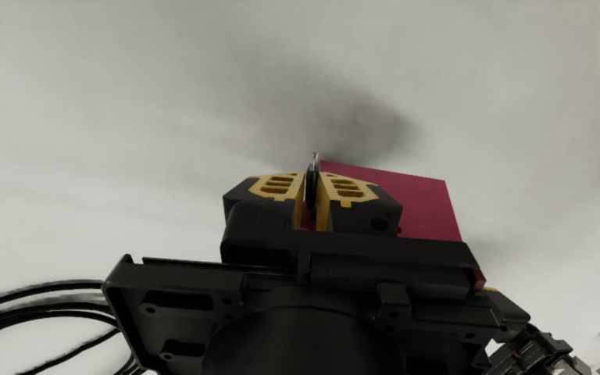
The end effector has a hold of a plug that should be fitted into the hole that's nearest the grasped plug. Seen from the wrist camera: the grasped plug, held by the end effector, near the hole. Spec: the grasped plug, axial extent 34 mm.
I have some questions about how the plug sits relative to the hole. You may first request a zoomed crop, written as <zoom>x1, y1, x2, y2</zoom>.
<zoom>250, 140, 370, 260</zoom>
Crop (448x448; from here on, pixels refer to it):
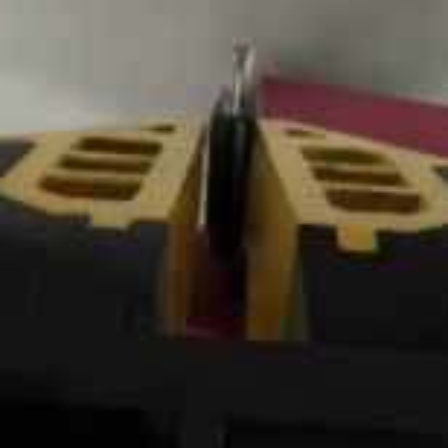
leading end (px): [224, 251]
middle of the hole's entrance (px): [244, 275]
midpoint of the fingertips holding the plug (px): [230, 162]
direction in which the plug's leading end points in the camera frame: [-0.05, 0.82, 0.57]
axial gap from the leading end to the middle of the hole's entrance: 1.6 mm
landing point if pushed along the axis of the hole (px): [223, 259]
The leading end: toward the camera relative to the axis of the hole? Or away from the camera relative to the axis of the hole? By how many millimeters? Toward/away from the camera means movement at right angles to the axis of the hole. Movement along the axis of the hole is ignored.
3.5 mm away
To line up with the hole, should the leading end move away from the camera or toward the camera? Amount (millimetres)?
3.5 mm toward
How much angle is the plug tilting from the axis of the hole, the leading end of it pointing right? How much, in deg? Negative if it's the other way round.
0
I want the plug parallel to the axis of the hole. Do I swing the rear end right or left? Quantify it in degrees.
0°
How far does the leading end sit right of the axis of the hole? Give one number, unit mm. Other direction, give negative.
-3.5
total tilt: 1°
